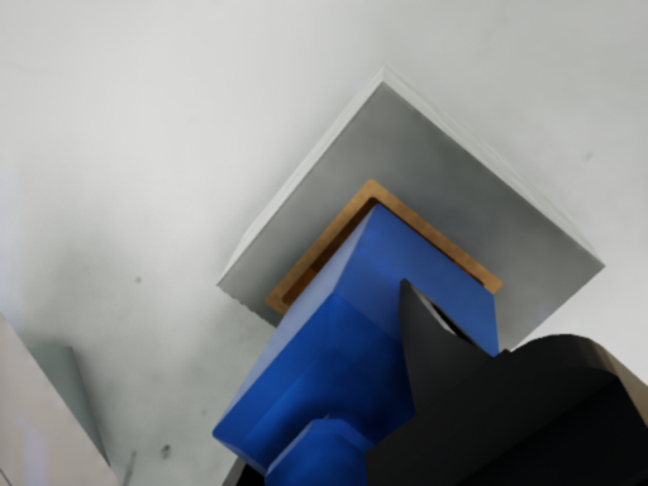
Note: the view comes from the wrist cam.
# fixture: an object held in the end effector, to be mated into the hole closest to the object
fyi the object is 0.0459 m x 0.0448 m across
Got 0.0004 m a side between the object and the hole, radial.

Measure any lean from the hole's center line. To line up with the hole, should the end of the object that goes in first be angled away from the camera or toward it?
toward
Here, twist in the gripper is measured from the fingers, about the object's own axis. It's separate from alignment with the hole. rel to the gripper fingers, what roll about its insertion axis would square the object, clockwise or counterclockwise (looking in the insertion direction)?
clockwise
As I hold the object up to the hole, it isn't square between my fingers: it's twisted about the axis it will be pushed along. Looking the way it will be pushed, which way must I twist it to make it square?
Clockwise
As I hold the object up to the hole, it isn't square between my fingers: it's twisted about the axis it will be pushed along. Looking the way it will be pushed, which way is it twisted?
Counterclockwise
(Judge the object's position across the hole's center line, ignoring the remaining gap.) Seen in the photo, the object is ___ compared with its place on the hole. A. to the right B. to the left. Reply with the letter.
A
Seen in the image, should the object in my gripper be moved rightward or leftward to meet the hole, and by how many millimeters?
Leftward, 2 mm
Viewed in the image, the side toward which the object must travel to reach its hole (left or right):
Left
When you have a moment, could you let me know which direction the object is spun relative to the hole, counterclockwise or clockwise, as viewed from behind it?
Counterclockwise
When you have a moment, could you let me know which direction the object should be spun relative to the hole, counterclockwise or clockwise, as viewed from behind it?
Clockwise
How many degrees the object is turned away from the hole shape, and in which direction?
2° counterclockwise
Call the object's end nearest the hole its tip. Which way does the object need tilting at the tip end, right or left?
Left
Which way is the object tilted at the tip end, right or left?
Right
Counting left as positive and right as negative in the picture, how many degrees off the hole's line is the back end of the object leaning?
6°
